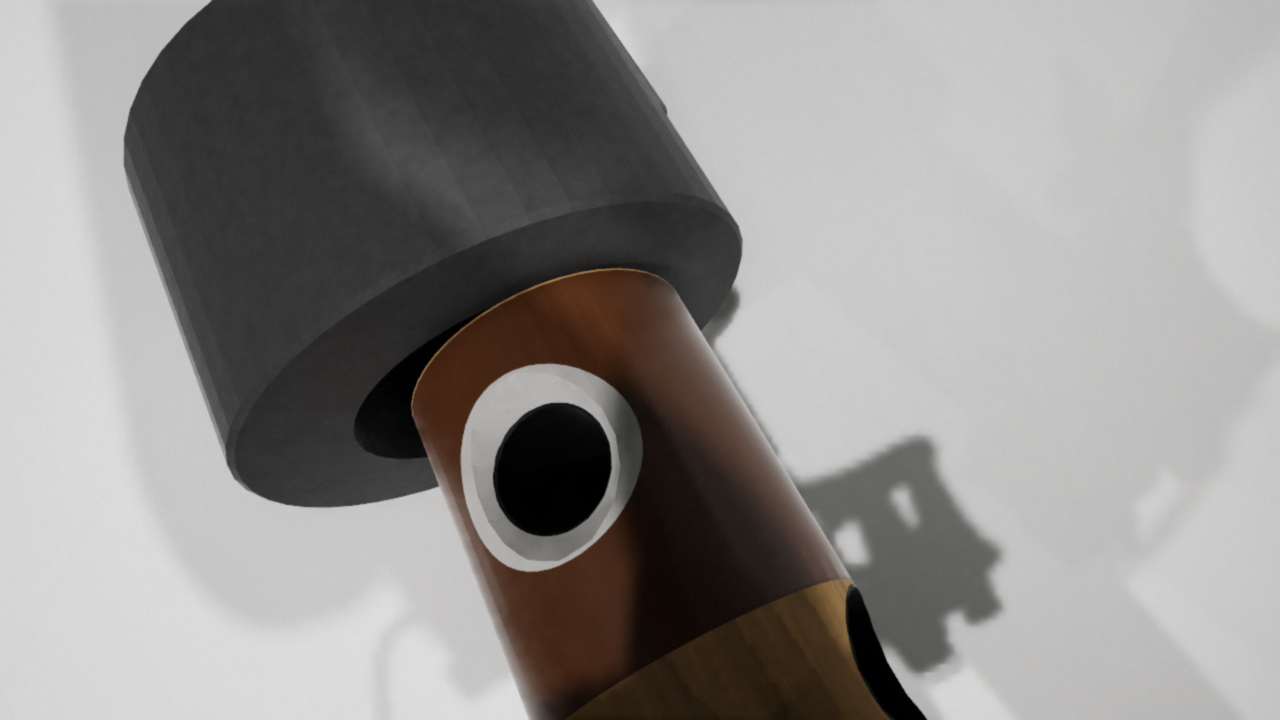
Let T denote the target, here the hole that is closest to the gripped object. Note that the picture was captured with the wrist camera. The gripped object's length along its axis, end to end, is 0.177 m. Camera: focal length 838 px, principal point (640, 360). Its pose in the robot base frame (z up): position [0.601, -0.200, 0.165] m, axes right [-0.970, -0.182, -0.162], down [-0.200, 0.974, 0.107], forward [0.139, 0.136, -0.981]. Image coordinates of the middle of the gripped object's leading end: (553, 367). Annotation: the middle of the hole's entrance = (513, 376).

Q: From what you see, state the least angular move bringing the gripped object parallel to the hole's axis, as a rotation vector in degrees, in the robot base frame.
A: [-6, -5, -1]
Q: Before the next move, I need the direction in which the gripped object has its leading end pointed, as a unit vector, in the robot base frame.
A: [0.64, -0.62, -0.46]
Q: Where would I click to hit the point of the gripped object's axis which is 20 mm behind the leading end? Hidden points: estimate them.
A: (636, 535)
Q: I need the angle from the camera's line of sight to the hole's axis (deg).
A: 68
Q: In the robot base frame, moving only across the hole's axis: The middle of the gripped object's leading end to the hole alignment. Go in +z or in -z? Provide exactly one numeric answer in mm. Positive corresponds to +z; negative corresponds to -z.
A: -2.7
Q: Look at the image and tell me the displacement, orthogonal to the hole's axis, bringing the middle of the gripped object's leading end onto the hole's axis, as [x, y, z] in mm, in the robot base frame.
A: [3.3, 4.5, -2.7]
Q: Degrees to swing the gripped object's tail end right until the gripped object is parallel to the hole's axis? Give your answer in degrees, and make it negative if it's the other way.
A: 1
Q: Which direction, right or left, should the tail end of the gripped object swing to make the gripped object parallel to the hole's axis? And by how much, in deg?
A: 1 degree right
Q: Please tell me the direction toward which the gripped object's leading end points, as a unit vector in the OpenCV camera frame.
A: [-0.43, -0.78, 0.45]
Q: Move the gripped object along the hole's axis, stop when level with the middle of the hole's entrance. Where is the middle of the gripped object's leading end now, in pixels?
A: (541, 344)
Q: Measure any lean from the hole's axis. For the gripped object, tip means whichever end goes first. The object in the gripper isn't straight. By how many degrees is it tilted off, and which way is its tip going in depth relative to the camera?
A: 8°, tip away from the camera
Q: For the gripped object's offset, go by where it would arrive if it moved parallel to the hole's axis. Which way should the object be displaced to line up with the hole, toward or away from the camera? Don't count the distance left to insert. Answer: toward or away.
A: away
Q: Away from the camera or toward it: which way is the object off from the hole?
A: toward
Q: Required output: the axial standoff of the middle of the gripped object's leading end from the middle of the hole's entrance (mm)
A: 3.0
